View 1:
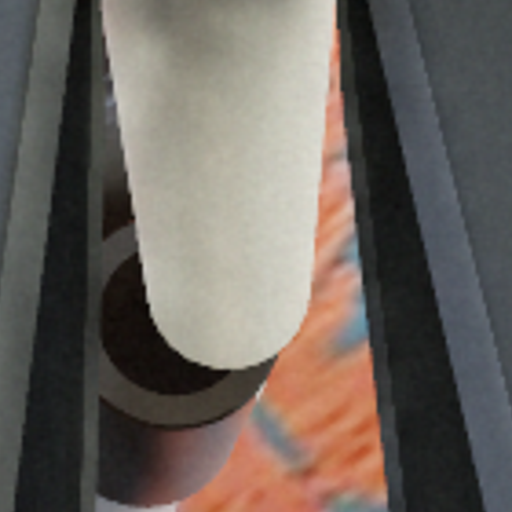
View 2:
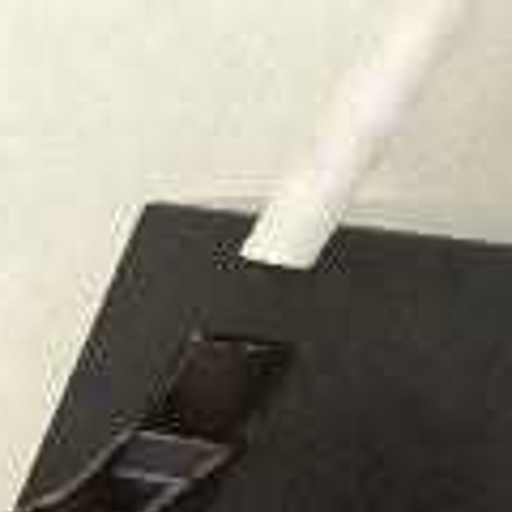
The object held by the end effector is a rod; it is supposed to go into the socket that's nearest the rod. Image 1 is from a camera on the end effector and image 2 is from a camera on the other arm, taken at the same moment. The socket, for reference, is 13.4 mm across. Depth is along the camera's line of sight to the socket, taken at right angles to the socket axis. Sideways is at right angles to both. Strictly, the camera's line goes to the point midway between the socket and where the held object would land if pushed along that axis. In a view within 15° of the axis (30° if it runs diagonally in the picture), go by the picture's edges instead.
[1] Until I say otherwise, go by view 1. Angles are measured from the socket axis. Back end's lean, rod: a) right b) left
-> b
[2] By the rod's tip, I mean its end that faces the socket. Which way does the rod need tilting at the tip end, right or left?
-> Left
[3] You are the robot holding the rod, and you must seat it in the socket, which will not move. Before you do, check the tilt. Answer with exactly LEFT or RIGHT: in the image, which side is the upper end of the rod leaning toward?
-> LEFT
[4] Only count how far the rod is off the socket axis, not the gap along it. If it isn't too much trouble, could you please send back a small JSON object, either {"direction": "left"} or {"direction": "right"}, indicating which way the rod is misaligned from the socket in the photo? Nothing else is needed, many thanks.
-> {"direction": "right"}
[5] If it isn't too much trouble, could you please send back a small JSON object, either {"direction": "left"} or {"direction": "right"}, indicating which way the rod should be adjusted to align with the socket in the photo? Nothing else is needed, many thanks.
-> {"direction": "left"}
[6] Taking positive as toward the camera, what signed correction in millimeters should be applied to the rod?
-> -0.6 mm
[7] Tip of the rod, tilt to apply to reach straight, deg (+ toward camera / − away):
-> 3°
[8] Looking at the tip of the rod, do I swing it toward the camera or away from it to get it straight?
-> Toward
